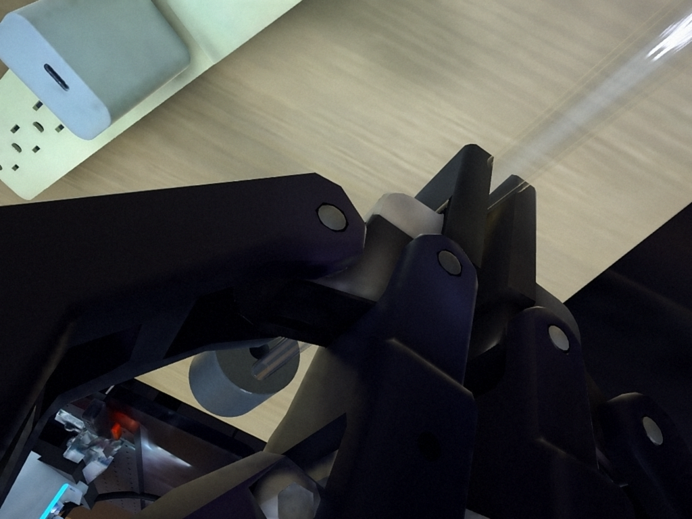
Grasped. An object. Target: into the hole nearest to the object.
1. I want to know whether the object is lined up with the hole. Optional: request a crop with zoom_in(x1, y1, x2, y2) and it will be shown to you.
zoom_in(220, 320, 320, 420)
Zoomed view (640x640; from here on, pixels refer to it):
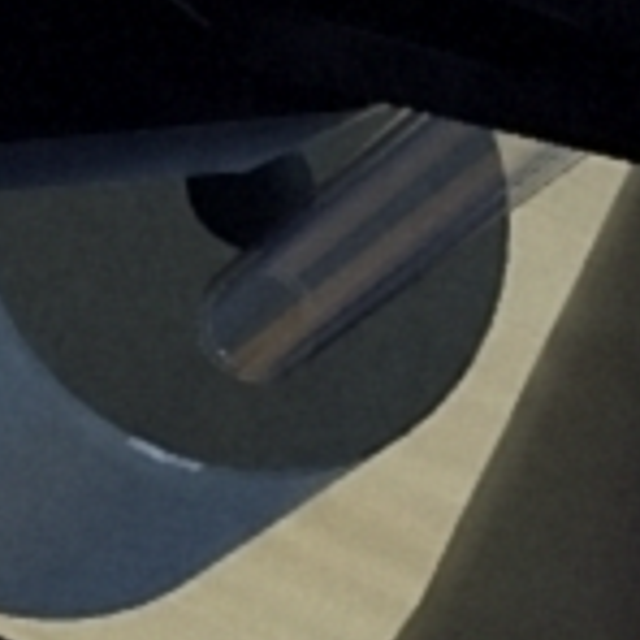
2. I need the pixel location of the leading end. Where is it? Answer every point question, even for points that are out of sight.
[256, 321]
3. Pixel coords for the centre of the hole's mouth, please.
[250, 185]
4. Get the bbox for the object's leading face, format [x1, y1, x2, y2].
[195, 259, 316, 383]
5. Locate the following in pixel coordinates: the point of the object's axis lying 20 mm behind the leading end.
[340, 254]
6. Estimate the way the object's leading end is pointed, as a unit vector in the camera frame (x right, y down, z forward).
[-0.44, 0.42, 0.79]
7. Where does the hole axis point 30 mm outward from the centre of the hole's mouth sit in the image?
[407, 44]
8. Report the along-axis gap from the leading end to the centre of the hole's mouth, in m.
0.0024
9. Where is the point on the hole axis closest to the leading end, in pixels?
[262, 174]
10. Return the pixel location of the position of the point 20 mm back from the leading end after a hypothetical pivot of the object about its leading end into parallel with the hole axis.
[361, 236]
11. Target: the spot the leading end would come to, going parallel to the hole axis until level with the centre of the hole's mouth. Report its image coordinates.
[244, 330]
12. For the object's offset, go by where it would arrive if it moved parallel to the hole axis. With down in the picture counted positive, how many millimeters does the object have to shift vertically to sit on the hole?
-11.8 mm
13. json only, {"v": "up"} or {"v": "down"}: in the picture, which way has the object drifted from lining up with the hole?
{"v": "down"}
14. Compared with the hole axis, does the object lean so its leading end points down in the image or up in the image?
up
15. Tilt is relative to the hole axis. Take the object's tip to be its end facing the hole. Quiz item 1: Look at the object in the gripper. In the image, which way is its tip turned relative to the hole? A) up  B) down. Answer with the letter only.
A
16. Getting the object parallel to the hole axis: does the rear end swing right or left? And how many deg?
4 deg right
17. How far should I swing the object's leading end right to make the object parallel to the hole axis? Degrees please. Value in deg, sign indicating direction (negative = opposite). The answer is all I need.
-4
